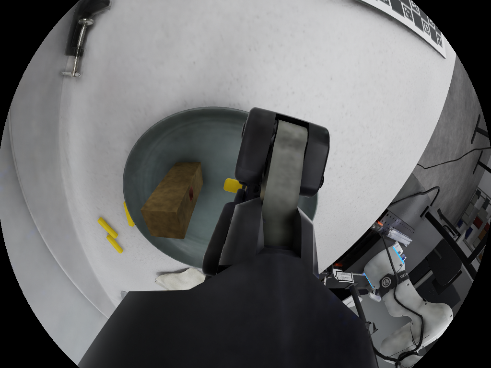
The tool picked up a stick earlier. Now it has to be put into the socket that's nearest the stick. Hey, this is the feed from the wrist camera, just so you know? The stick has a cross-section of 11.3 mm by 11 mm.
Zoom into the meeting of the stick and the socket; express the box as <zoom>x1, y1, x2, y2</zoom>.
<zoom>160, 130, 260, 230</zoom>
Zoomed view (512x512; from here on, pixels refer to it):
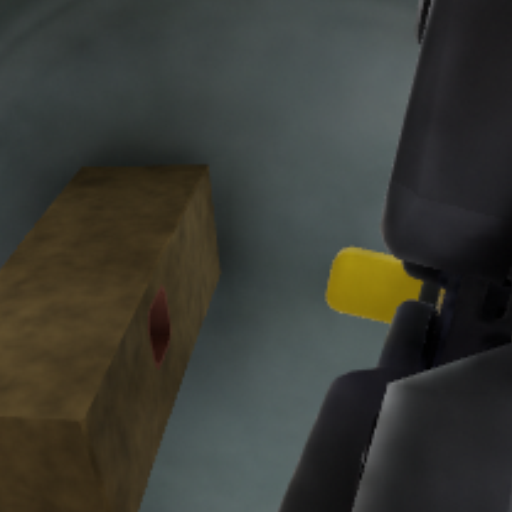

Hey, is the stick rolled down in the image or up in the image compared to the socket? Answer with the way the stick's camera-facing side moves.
Up

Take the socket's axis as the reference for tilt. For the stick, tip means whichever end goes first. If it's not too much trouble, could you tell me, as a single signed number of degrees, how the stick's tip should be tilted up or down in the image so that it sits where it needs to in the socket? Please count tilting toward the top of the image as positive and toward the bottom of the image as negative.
-13°

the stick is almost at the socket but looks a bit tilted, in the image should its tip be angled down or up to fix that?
its tip should be angled down.

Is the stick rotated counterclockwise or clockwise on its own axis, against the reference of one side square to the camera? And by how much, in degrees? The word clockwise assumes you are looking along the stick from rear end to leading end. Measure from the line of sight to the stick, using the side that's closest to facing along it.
Counterclockwise, 12 degrees

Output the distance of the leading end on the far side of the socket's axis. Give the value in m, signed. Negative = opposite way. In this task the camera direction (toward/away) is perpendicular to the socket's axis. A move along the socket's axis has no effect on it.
-0.0037
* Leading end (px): [330, 275]
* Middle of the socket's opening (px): [159, 326]
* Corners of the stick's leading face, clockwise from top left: [340, 243], [328, 296], [321, 308], [333, 252]
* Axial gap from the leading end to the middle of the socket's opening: 0.0327 m
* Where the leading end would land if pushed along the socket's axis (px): [154, 274]
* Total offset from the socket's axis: 0.0103 m
